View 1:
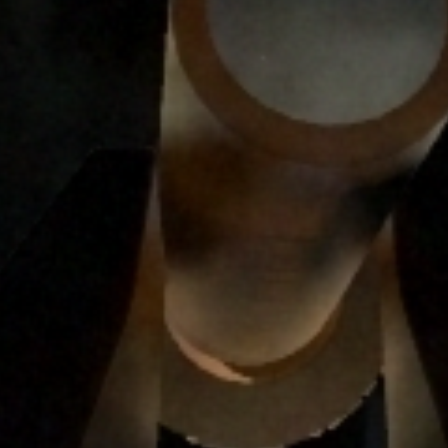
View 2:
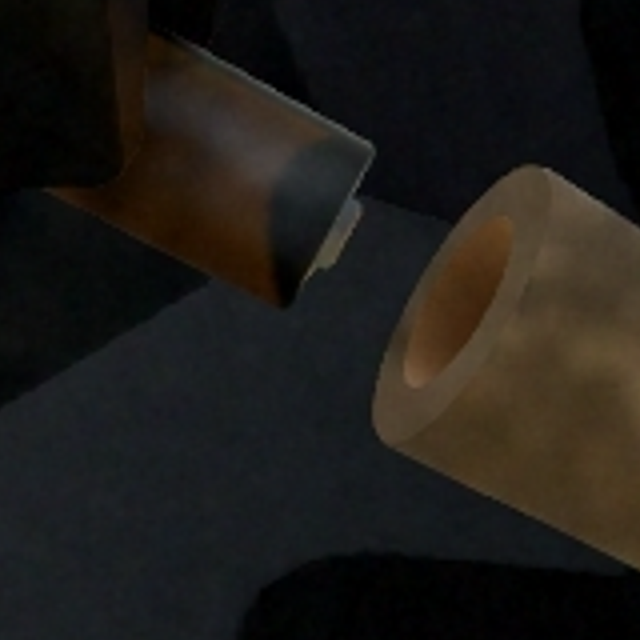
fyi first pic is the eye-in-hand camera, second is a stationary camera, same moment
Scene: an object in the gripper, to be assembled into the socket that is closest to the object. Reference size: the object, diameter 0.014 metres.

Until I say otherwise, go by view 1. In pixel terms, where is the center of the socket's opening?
(251, 277)

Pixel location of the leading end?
(246, 265)

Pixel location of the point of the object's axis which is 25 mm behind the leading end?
(276, 167)

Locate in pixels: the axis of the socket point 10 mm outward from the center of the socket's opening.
(243, 268)

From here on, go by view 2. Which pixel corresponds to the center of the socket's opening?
(456, 300)

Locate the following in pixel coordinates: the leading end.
(347, 238)

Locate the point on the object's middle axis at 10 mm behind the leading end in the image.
(223, 172)

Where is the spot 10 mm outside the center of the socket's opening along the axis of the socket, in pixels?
(344, 236)

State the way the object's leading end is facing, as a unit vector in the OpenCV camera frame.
[0.86, 0.47, 0.20]

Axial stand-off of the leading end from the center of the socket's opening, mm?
9.7 mm

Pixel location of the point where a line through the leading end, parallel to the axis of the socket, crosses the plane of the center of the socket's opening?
(455, 300)

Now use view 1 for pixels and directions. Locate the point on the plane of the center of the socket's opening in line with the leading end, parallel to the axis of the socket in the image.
(254, 274)

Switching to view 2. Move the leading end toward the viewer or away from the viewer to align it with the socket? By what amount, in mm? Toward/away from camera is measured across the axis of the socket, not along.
toward, 0.3 mm

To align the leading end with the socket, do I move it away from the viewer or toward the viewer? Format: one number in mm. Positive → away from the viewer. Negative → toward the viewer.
-0.3

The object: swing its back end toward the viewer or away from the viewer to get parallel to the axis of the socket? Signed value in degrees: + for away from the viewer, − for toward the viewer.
-11

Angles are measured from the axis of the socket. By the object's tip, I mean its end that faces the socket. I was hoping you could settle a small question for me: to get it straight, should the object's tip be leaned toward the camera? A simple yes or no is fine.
No
